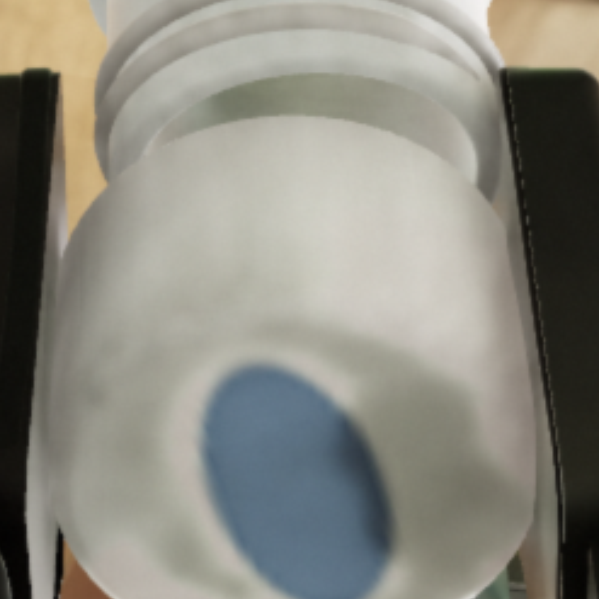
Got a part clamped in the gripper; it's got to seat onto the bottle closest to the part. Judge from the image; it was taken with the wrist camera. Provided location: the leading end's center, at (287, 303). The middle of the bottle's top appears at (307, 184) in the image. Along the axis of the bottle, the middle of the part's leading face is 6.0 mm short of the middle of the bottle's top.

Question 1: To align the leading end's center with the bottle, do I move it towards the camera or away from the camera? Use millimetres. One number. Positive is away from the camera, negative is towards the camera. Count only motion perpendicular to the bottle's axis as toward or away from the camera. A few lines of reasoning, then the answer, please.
Leading end at (287, 303), bottle at (307, 184)
Gap along the axis ≈ 6.0 mm
Pushed straight on, it lands at (283, 226)
Its miss has a component of 40.8 px away from the camera
Scale that way ≈ 9.21 px/mm
Offset = 40.8 / 9.21 = 4.4 mm
Final answer: -4.4
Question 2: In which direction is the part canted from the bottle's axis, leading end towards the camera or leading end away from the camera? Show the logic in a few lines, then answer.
If it were straight, the part would be seen about 55° from end-on
It's seen about 40° from end-on
Its tail end leans 55 - 40 = 15° towards the camera, so its leading end points away from the camera
Final answer: away
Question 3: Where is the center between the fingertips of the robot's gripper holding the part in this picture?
(283, 176)
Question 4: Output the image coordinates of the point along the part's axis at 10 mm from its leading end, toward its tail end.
(293, 409)
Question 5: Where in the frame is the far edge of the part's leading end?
(298, 476)
